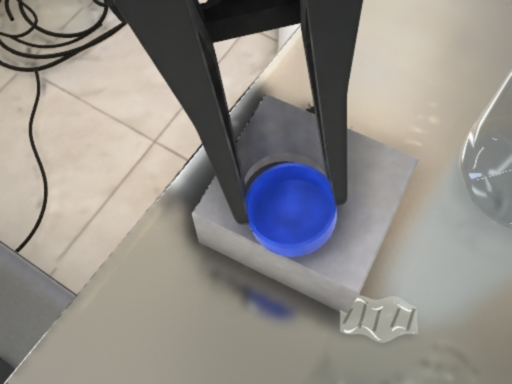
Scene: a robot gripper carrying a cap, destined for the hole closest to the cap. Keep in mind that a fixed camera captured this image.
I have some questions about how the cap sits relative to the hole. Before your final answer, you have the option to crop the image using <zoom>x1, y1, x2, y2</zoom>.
<zoom>120, 120, 380, 380</zoom>
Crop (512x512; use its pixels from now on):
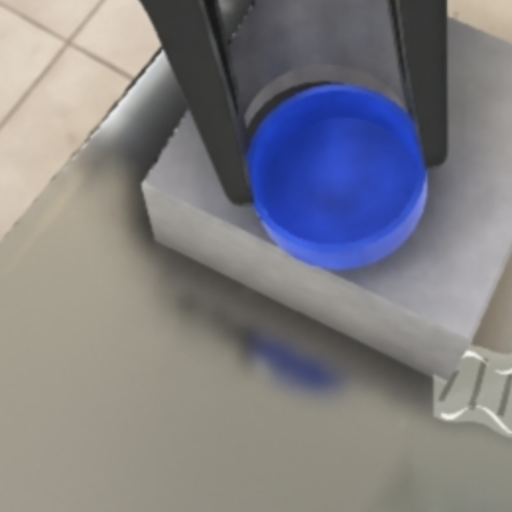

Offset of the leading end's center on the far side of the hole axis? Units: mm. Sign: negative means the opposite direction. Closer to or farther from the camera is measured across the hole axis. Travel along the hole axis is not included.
-12.7

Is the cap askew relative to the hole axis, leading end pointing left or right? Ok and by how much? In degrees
right, 8 degrees

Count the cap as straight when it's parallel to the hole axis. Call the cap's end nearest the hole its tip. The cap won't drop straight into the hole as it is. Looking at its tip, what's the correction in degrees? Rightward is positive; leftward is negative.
-8°

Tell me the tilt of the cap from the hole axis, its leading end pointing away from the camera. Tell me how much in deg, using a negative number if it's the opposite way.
2

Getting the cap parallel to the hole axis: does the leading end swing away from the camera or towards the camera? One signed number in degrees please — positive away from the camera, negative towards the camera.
-2
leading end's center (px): (341, 190)
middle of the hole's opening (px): (327, 141)
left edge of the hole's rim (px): (240, 129)
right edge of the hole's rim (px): (415, 152)
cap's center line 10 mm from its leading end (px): (335, 167)
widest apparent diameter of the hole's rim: 176 px
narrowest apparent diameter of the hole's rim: 157 px
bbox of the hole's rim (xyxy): [240, 64, 415, 222]
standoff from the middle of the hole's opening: 7.7 mm
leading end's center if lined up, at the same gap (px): (329, 122)
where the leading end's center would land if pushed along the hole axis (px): (338, 207)
